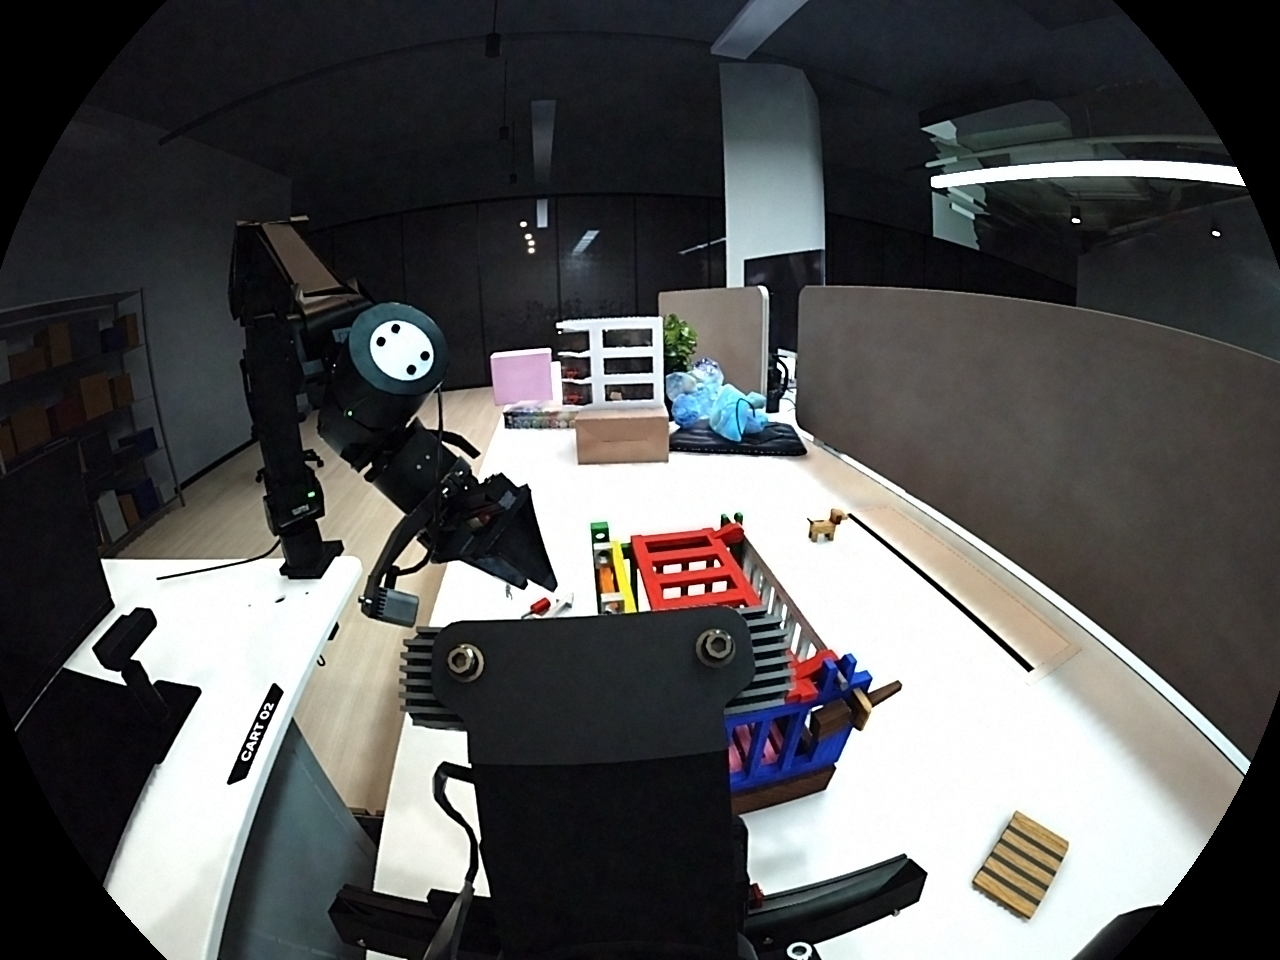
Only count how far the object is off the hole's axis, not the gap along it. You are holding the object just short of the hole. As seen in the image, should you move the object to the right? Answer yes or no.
Yes

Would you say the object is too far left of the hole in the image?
Yes

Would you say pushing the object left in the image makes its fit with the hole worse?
Yes

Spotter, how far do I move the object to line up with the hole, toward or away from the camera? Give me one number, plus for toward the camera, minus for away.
-5.0 mm
